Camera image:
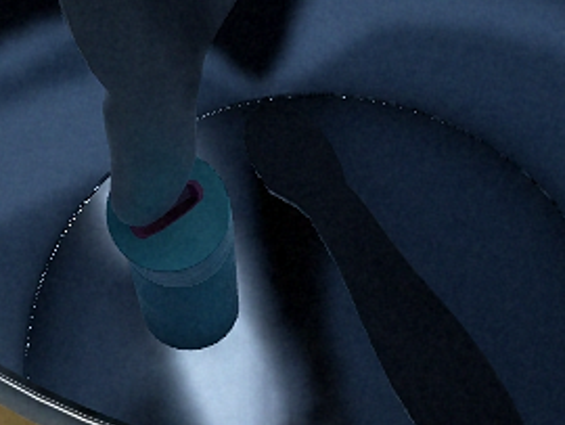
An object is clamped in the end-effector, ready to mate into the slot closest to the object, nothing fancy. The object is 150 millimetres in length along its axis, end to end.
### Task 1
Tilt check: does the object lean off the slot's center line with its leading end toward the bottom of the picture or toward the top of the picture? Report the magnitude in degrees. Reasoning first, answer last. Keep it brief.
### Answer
Leading end at [154, 212]
50 mm back along its center line: [155, 159]
If it were straight, that would be at [113, 136]
The difference has a component of 22.5 px toward the bottom of the picture
At about 8.25 px/mm, that's 22.5 / 8.25 = 2.7 mm
Its tail end leans asin(2.7 / 50) = 3° that way, so its leading end points toward the top of the picture
So: 3 deg up
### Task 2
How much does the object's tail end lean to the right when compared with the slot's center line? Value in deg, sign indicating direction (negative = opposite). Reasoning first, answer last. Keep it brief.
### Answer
Leading end at [154, 212]
50 mm back along its center line: [155, 159]
If it were straight, that would be at [113, 136]
The difference has a component of 41.9 px to the right
At about 8.4 px/mm, that's 41.9 / 8.4 = 5.0 mm
Its tail end leans asin(5.0 / 50) = 6° that way, so its leading end points to the left
So: 6
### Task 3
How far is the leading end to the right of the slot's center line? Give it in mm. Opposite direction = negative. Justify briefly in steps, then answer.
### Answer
Leading end at [154, 212], slot at [167, 210]
Gap along the axis ≈ 1.9 mm
Pushed straight in, it lands at [155, 214]
Its miss has a component of 12.2 px to the left
Scale that way ≈ 6.06 px/mm
Offset = 12.2 / 6.06 = 2.0 mm
So: -2.0
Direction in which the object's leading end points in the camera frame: [-0.05, 0.07, 1.00]
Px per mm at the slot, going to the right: 6.1
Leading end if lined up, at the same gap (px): [166, 208]
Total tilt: 7 deg
